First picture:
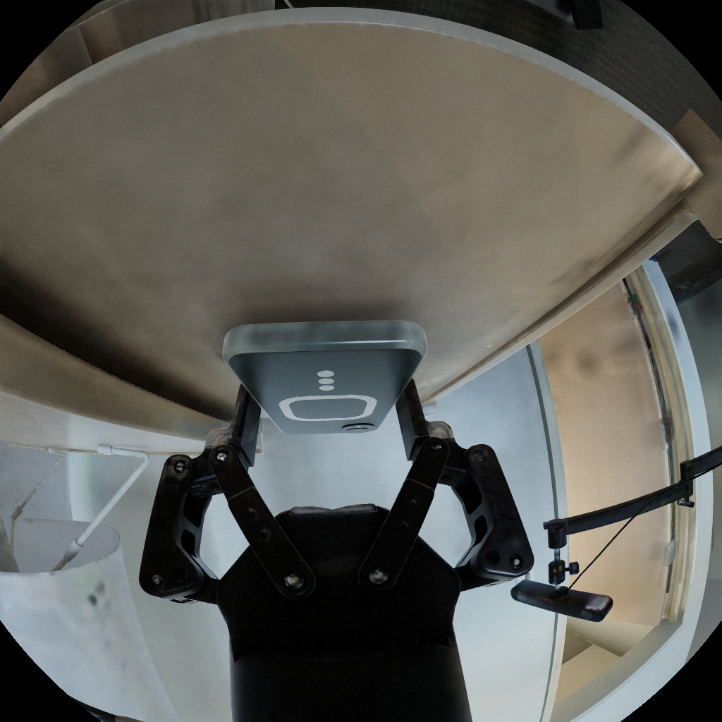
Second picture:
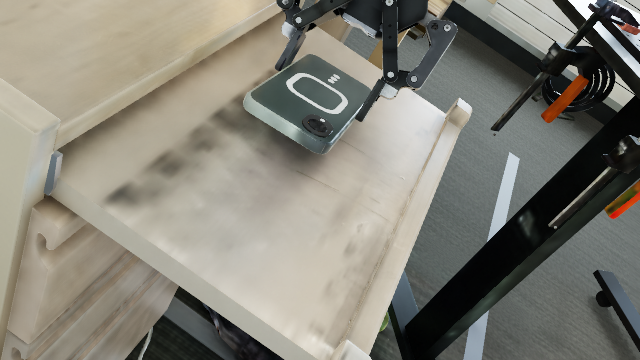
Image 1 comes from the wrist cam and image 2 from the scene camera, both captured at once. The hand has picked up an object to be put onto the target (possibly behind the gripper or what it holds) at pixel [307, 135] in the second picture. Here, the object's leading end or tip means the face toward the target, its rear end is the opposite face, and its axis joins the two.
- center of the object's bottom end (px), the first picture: (327, 390)
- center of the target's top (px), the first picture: (345, 372)
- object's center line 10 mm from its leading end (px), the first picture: (328, 407)
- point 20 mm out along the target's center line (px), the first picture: (348, 403)
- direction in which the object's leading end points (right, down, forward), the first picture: [-0.07, -0.91, 0.41]
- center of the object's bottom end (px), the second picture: (312, 103)
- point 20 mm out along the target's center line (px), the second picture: (318, 117)
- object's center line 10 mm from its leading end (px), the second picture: (317, 93)
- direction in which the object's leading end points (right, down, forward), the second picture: [-0.42, 0.74, 0.52]
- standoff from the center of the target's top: 15.1 mm
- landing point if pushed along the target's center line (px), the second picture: (305, 116)
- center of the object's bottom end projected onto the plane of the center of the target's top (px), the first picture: (325, 364)

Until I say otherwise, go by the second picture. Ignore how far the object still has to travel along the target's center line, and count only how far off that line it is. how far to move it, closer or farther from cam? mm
closer, 22.3 mm

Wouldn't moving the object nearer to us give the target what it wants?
Yes

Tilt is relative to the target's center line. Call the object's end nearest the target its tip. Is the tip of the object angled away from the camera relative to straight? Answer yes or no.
no

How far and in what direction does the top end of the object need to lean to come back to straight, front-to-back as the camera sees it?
7° toward the camera

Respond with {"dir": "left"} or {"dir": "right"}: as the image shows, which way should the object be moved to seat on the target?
{"dir": "right"}

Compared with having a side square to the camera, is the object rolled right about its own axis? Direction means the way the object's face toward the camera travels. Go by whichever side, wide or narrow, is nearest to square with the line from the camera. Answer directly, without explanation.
no

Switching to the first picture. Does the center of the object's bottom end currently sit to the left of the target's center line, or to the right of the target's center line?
left
